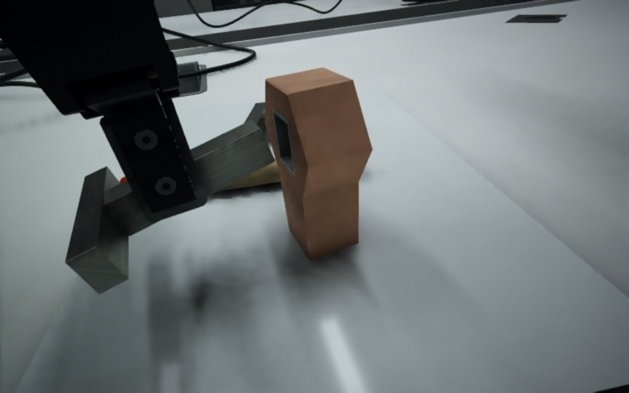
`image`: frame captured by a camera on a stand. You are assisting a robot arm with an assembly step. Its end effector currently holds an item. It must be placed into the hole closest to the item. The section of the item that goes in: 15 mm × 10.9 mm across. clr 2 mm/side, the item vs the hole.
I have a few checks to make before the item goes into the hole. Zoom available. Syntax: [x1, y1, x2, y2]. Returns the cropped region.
[140, 70, 300, 230]
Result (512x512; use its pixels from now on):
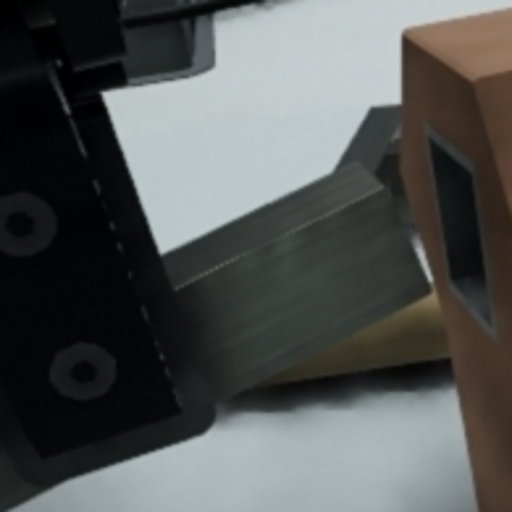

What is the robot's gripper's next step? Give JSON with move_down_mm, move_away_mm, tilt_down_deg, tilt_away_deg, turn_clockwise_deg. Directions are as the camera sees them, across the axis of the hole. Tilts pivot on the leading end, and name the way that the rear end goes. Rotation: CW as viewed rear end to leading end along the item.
{"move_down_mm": 2.5, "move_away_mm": -8.2, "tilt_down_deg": -12, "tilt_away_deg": -5, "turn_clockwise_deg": 0}

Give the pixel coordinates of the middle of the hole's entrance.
[460, 231]

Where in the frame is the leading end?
[398, 225]

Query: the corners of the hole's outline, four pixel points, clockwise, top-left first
[427, 135], [471, 173], [493, 329], [450, 281]

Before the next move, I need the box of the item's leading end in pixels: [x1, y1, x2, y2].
[361, 158, 434, 292]

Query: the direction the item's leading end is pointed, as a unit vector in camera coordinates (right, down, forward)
[0.86, -0.47, 0.17]

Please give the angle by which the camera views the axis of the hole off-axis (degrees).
75 deg

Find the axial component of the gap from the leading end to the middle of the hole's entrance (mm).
5.1 mm

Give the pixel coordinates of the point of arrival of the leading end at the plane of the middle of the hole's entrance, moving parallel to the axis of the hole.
[437, 215]

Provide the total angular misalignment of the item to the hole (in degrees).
13 deg
